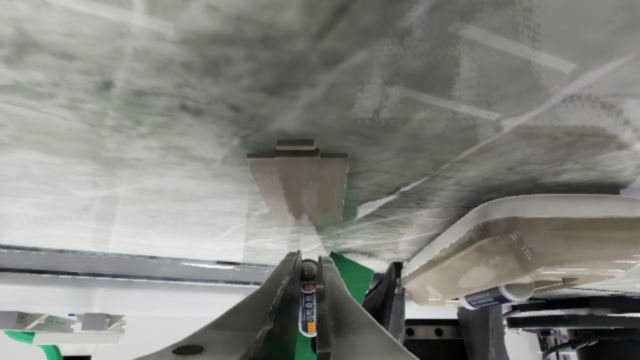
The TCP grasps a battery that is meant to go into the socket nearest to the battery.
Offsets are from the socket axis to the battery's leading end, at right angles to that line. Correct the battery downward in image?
Yes

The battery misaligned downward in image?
No

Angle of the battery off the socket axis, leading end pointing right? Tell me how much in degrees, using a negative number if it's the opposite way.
+1

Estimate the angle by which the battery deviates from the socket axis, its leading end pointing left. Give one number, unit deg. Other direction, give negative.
-1

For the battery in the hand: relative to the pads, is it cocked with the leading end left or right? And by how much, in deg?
0°

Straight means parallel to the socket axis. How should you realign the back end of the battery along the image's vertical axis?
Tilt it down
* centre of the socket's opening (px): (323, 343)
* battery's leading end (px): (310, 326)
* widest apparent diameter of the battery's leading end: 23 px
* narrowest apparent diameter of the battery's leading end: 22 px
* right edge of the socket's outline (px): (335, 343)
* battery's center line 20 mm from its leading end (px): (309, 302)
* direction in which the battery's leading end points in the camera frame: [0.01, 0.75, 0.66]
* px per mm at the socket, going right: 2.3
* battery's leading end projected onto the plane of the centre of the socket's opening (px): (310, 326)
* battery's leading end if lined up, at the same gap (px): (323, 343)
